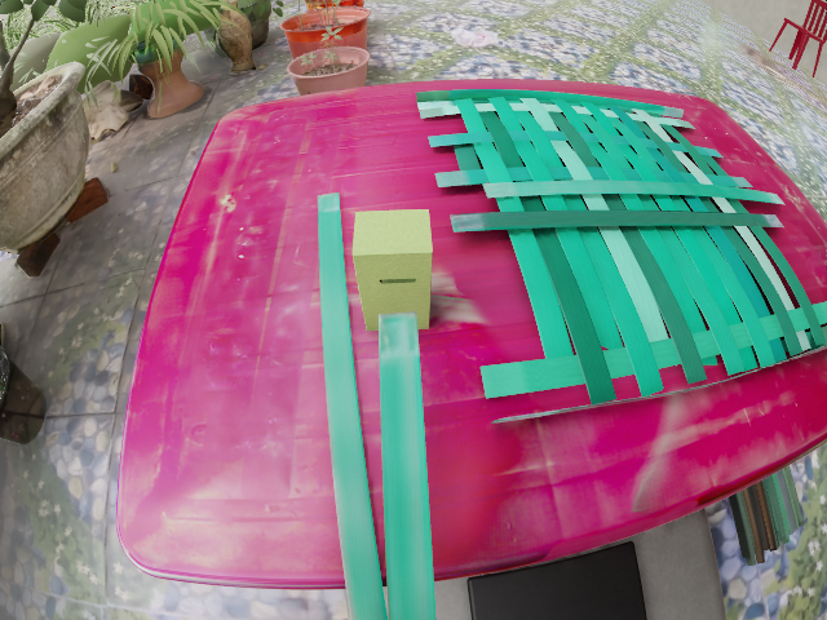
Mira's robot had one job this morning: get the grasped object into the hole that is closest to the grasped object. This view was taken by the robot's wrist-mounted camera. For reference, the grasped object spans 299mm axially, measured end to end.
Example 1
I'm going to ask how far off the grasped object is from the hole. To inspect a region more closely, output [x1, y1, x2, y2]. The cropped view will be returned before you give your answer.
[280, 240, 490, 450]
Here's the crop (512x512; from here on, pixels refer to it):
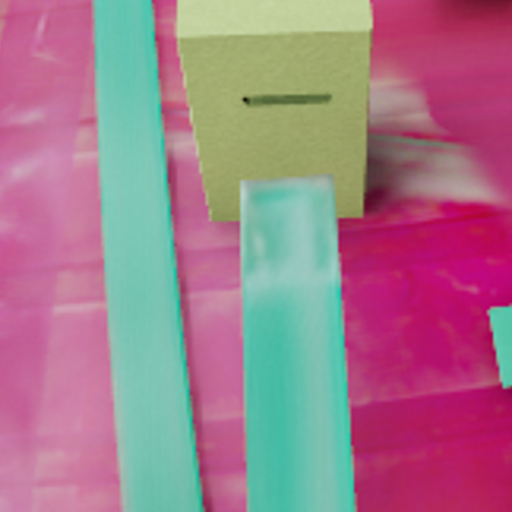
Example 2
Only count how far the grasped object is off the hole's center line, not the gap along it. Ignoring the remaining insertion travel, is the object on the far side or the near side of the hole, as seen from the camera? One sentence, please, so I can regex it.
It is on the near side.
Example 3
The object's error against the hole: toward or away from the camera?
Toward
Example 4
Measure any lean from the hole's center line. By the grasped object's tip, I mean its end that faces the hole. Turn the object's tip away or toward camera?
away
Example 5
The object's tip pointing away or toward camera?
toward
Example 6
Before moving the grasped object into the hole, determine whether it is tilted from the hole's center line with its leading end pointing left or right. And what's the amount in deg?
1° left
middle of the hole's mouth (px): (288, 100)
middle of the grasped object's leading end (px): (286, 176)
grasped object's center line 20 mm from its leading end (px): (290, 286)
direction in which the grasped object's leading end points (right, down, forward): [-0.05, -0.86, 0.51]
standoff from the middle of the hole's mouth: 21 mm
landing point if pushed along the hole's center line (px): (284, 77)
